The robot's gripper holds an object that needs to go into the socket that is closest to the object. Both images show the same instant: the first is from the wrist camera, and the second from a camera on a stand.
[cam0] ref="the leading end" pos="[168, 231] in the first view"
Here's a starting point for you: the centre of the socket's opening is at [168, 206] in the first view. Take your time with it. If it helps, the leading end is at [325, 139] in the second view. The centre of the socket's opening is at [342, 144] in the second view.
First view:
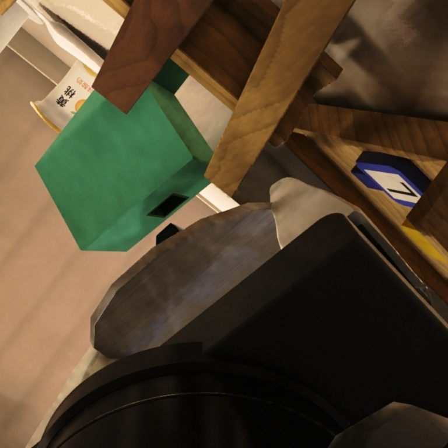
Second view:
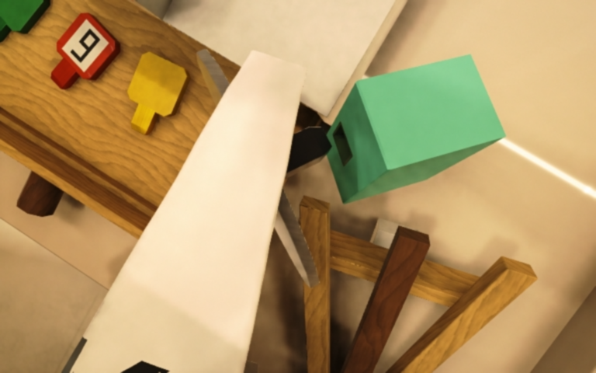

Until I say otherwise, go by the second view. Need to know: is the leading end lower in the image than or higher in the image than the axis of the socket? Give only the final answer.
Higher
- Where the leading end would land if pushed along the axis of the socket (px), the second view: [344, 134]
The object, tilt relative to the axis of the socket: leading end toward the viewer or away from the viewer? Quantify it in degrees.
Toward, 1.8°
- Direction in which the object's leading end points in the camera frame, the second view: [0.89, -0.44, 0.14]
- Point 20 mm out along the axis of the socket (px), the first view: [198, 253]
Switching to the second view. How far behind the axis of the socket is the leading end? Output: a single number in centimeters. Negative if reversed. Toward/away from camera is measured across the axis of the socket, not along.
-0.5
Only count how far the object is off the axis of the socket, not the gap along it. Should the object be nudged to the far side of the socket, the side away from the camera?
Yes
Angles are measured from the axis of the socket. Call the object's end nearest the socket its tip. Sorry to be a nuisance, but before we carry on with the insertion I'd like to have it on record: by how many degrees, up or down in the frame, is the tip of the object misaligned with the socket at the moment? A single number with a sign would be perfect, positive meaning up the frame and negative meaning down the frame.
+10.6°
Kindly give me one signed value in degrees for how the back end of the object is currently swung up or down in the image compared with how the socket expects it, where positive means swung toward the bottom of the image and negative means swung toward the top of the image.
+10.6°
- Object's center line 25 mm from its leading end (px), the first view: [203, 288]
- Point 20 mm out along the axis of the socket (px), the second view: [285, 159]
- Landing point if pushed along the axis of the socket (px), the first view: [159, 215]
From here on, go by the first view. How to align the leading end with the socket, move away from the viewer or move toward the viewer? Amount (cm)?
Toward, 0.3 cm
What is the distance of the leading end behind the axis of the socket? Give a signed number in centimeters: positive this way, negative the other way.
+0.3
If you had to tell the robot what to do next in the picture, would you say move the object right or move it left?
I'd say move it right.
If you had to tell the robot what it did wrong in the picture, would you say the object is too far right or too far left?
I'd say it's too far left.
